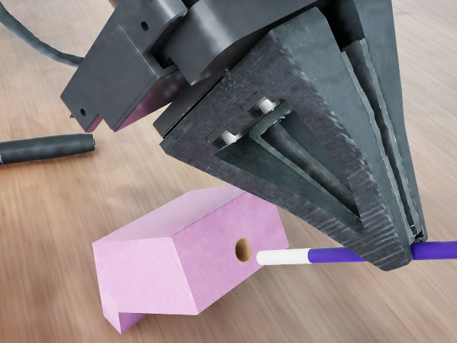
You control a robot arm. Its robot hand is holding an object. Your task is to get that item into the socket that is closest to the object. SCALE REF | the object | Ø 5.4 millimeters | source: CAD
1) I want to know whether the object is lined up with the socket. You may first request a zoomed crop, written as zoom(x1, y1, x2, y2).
zoom(220, 180, 340, 300)
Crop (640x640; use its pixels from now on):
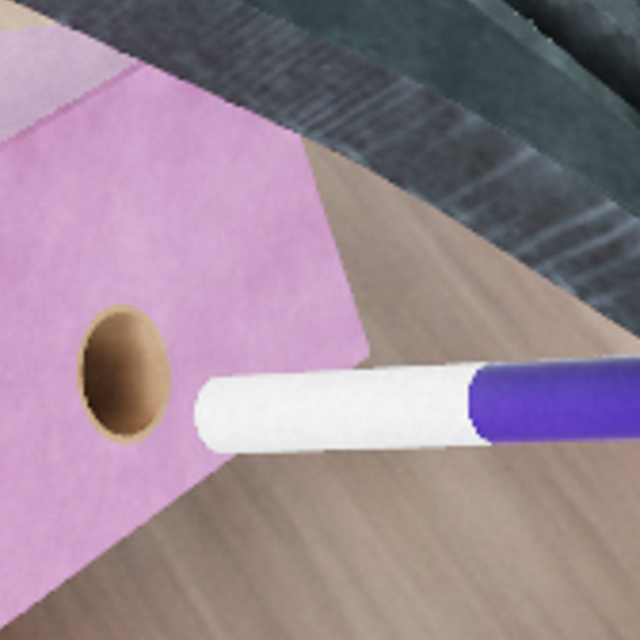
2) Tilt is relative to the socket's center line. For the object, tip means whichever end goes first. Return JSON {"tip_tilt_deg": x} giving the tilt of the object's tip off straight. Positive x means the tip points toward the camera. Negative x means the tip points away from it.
{"tip_tilt_deg": -5}
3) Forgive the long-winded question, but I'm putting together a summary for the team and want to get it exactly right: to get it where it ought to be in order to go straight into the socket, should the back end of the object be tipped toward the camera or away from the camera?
Away
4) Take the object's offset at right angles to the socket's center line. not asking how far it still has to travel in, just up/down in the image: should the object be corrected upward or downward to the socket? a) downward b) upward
b
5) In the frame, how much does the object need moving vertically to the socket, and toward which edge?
3.3 mm, toward the top edge
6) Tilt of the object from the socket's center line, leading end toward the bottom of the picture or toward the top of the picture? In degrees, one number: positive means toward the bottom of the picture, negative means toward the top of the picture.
0
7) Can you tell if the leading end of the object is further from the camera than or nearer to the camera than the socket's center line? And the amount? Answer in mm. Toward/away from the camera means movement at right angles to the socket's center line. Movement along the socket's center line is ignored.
0.6 mm further
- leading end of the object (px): [222, 415]
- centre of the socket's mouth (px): [124, 374]
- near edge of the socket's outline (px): [81, 376]
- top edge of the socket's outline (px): [120, 311]
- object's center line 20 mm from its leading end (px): [428, 406]
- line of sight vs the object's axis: 44 degrees
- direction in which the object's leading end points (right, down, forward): [-0.65, 0.12, 0.75]
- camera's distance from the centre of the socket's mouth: 26.5 cm
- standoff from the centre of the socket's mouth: 8.8 mm
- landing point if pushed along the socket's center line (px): [132, 419]
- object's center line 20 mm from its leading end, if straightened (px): [445, 405]
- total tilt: 5 degrees
